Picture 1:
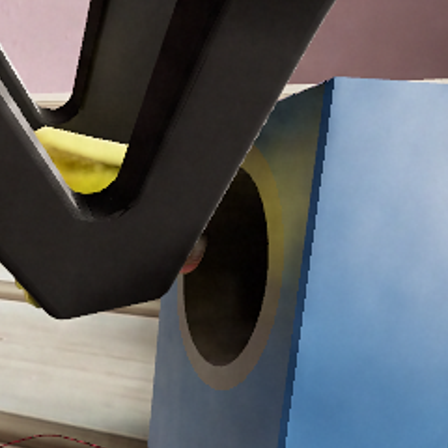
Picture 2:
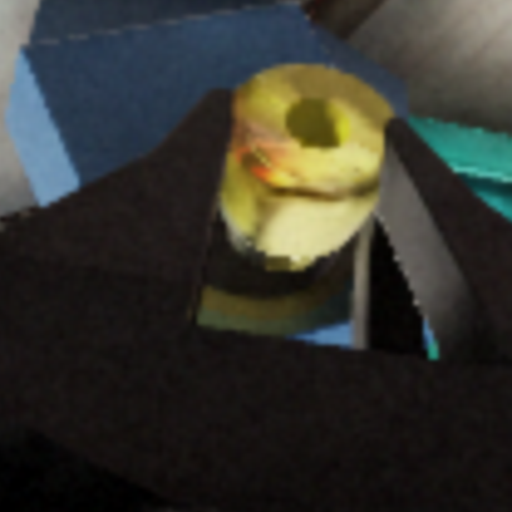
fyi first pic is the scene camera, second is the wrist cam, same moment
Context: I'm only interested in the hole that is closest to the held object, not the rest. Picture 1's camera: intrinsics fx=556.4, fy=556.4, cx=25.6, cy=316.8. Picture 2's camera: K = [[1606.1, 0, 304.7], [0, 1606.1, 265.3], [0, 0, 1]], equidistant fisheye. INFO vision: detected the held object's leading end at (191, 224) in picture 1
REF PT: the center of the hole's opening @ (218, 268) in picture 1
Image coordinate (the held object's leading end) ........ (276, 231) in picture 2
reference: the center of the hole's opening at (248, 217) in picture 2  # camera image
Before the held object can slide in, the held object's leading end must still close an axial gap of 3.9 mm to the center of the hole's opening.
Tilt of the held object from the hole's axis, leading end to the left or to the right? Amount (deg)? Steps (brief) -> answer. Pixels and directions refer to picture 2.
Leading end at (276, 231)
20 mm back along its center line: (313, 138)
If it were straight, that would be at (317, 140)
The difference has a component of 4.5 px to the left
At about 8.0 px/mm, that's 4.5 / 8.0 = 0.6 mm
Its tail end leans asin(0.6 / 20) = 2° that way, so its leading end points to the right
=> 2° right
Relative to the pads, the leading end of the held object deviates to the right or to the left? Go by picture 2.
left
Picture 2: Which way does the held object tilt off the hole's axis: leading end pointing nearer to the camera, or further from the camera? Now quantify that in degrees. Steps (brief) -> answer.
Leading end at (276, 231)
20 mm back along its center line: (313, 138)
If it were straight, that would be at (317, 140)
The difference has a component of 0.9 px further from the camera
At about 5.93 px/mm, that's 0.9 / 5.93 = 0.2 mm
Its tail end leans asin(0.2 / 20) = 1° that way, so its leading end points nearer to the camera
=> 1° nearer
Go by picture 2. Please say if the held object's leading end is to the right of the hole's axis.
yes
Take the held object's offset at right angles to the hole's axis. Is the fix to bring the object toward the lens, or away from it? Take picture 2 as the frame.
Away from the lens, 3.5 mm.
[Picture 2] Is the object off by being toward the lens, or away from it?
Toward the lens, 3.5 mm.
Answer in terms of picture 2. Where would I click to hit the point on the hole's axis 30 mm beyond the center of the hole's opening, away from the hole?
(305, 76)
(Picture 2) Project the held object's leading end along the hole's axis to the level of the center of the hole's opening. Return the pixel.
(269, 248)
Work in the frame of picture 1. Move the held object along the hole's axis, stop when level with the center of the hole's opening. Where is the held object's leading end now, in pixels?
(220, 226)
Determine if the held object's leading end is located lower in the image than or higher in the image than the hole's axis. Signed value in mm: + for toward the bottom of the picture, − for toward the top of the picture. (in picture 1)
-5.6
